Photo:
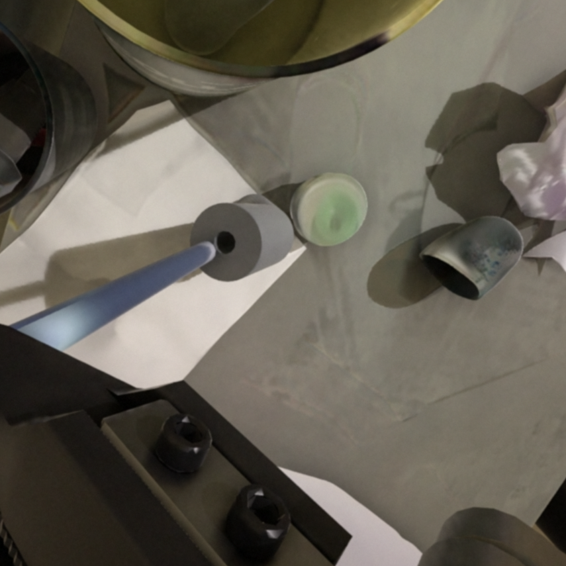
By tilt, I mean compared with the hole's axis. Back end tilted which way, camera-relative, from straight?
Toward the camera.

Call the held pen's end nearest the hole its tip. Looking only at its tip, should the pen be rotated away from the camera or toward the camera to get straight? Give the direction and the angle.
Toward the camera, 7°

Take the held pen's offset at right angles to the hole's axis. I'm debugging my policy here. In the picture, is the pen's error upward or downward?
Downward

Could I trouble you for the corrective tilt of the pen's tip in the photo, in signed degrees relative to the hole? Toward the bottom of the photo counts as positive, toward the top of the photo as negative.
+5°

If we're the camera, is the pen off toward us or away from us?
away from us
